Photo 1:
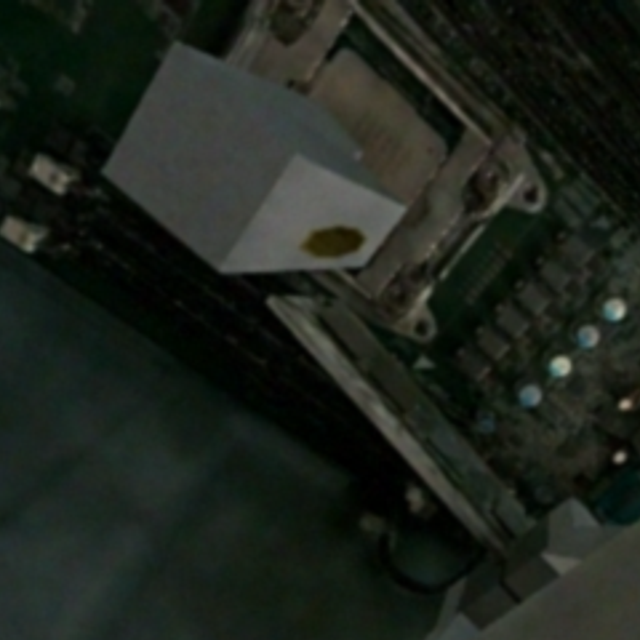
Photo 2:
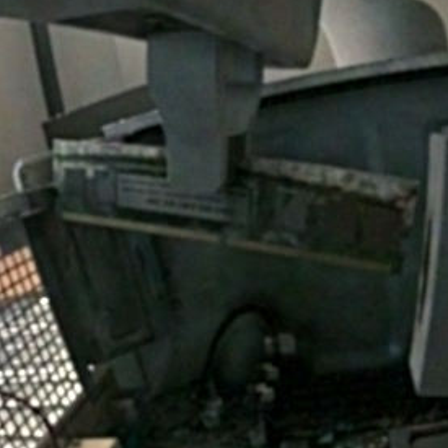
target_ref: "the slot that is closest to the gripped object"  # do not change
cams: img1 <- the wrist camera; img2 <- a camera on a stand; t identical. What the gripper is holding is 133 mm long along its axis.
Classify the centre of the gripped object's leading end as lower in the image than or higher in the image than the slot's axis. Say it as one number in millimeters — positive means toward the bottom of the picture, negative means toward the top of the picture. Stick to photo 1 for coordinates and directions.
12.1
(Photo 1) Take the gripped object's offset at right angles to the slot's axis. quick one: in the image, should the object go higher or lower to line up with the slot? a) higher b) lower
a
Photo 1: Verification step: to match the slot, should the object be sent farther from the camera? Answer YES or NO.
YES
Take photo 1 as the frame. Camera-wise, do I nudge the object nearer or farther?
farther
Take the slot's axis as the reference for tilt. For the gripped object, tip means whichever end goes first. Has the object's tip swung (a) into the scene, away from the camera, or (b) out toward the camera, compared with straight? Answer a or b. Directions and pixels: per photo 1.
a
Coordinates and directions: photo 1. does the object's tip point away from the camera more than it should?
yes
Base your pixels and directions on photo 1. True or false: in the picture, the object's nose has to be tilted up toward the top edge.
False
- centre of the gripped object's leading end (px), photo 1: [309, 300]
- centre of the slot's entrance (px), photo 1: [338, 242]
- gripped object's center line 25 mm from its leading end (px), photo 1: [398, 401]
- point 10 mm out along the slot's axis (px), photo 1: [378, 278]
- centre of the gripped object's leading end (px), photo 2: [409, 229]
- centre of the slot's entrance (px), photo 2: [425, 273]
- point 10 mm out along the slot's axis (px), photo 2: [393, 272]
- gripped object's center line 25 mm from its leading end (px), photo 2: [333, 216]
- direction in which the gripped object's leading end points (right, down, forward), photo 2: [0.95, 0.18, -0.24]
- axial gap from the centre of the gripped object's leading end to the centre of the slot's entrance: 4.3 mm
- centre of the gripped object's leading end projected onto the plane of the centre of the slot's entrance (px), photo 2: [423, 230]
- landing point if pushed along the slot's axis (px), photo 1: [290, 284]
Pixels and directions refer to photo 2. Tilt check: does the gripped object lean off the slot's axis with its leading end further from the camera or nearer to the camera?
nearer
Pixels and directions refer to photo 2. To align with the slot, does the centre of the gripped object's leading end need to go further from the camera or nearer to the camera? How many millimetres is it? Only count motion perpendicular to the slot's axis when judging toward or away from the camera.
6.1 mm nearer
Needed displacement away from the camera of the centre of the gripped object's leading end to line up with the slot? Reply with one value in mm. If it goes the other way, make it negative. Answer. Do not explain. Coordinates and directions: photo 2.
-6.1
